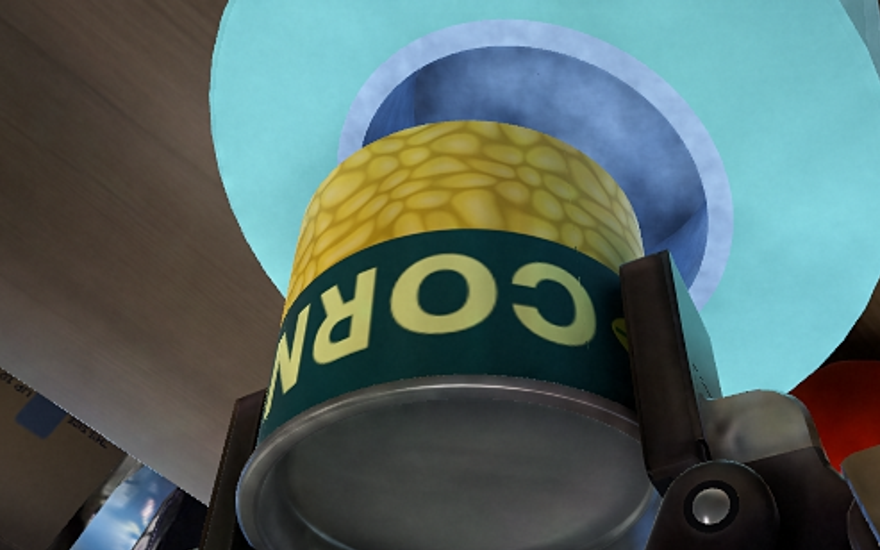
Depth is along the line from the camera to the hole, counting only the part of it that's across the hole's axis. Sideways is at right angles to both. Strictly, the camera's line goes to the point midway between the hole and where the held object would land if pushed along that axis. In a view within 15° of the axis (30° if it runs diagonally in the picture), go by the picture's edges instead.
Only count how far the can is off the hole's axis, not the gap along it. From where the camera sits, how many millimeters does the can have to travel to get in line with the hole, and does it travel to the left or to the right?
5.9 mm, to the right
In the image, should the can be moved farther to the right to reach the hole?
Yes
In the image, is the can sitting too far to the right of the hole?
No
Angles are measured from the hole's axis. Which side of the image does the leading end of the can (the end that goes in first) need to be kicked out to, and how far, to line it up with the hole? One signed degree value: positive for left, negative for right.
-17°
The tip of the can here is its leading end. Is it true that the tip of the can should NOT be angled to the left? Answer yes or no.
yes
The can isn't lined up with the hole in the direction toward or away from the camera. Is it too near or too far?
Too far
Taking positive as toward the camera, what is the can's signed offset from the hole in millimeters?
-7.5 mm
